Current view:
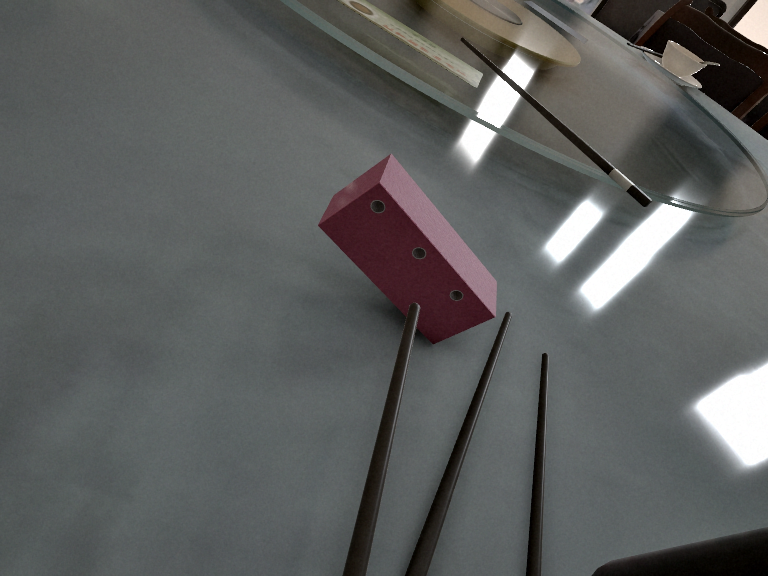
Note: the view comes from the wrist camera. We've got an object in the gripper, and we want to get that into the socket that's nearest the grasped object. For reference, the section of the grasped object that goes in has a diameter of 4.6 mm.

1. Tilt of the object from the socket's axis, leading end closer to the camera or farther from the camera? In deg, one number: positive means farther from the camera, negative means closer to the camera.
-3.6
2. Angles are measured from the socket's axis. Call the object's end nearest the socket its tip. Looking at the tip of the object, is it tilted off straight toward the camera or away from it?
Toward
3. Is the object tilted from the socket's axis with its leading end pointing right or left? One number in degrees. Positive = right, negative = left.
+0.5
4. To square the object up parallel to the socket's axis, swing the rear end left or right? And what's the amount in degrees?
Right, 0.5°
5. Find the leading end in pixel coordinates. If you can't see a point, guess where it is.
(415, 305)
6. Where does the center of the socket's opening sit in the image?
(419, 253)
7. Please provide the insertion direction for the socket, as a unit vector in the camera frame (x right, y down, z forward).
[0.18, -0.63, 0.76]
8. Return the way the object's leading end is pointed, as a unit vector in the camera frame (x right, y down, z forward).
[0.20, -0.67, 0.71]
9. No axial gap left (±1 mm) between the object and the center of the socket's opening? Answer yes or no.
No
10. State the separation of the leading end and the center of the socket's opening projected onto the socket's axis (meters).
0.035 m
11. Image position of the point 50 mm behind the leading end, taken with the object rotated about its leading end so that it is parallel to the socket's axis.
(393, 407)
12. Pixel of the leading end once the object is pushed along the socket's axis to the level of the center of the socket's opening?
(425, 254)
